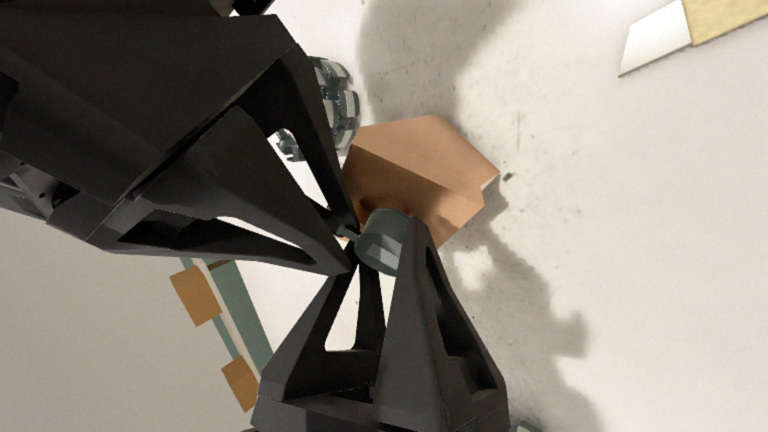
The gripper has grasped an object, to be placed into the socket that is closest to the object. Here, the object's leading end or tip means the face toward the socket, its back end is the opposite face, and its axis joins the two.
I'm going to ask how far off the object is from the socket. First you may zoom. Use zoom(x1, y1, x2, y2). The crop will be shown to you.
zoom(350, 150, 500, 300)
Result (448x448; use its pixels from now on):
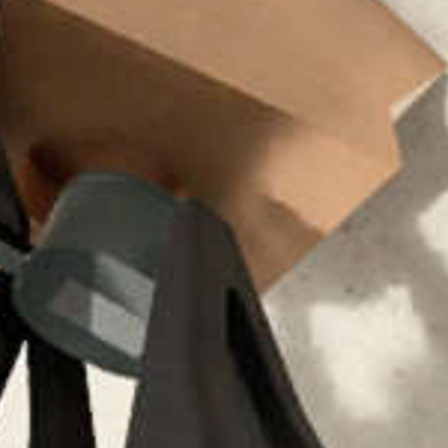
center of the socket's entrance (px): (99, 196)
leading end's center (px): (135, 237)
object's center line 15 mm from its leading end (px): (113, 295)
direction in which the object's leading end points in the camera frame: [0.29, -0.64, 0.71]
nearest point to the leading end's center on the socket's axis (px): (93, 227)
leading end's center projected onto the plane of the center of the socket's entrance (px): (139, 206)
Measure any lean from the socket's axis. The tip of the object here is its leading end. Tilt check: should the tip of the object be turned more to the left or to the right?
left
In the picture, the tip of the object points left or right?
right
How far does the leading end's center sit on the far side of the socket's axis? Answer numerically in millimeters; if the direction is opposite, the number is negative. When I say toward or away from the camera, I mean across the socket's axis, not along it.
0.8
